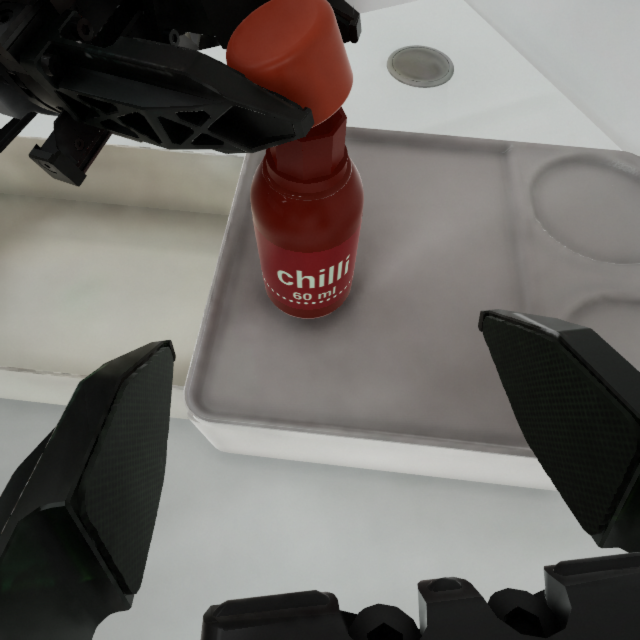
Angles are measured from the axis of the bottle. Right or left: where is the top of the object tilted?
left

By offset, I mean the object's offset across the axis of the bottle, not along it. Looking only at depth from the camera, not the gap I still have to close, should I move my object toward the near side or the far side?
Toward the far side.

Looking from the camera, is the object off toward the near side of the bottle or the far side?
Near side

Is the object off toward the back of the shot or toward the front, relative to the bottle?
Toward the front

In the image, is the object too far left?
Yes
